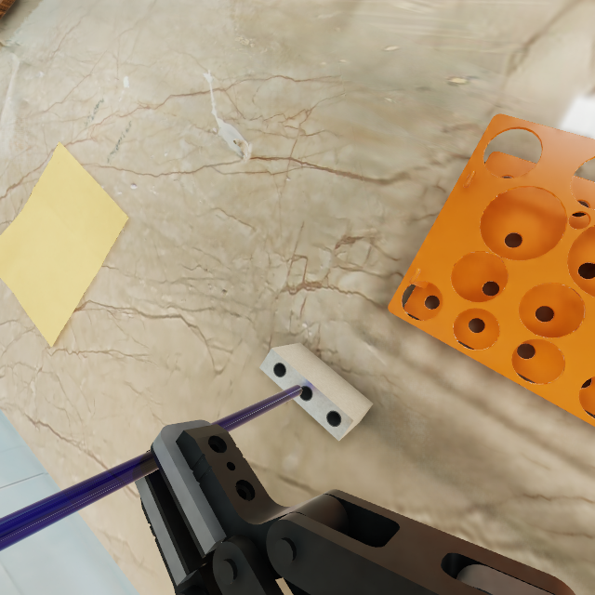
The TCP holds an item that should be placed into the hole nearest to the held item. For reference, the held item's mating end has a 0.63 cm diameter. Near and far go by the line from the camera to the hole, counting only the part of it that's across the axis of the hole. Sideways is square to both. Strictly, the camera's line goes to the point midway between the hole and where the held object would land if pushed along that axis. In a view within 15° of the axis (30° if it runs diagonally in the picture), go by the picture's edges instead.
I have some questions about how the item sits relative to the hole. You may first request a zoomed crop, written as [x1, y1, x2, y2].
[250, 340, 350, 440]
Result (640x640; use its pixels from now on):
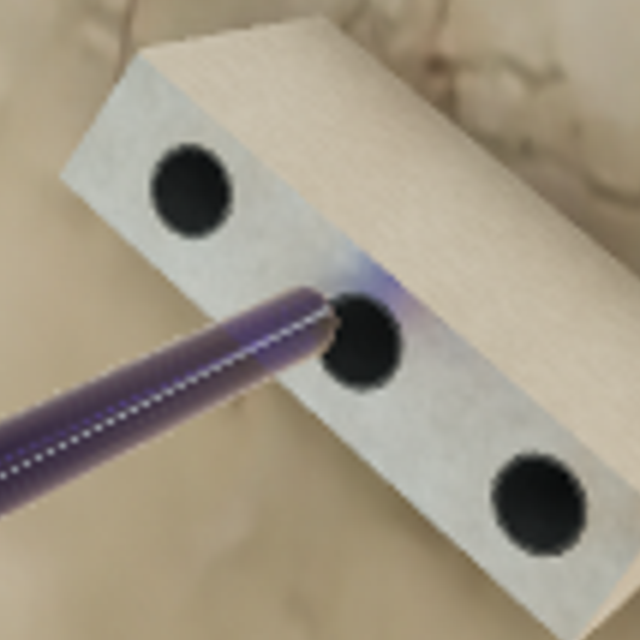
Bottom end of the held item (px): (314, 316)
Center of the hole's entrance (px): (358, 342)
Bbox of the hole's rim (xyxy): [320, 298, 397, 385]
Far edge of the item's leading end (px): (290, 327)
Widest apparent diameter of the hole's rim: 88 px
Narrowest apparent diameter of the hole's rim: 76 px
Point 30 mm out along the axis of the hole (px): (193, 421)
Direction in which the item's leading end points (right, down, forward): [0.43, 0.02, 0.90]
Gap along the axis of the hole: 0.001 m
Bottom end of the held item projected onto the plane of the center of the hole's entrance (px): (319, 314)

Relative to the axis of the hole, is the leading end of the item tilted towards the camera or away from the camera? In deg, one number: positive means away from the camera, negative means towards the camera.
1

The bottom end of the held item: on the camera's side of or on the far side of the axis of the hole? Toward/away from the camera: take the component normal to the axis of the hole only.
Far side

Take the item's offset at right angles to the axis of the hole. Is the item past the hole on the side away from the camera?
Yes
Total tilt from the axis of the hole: 1°
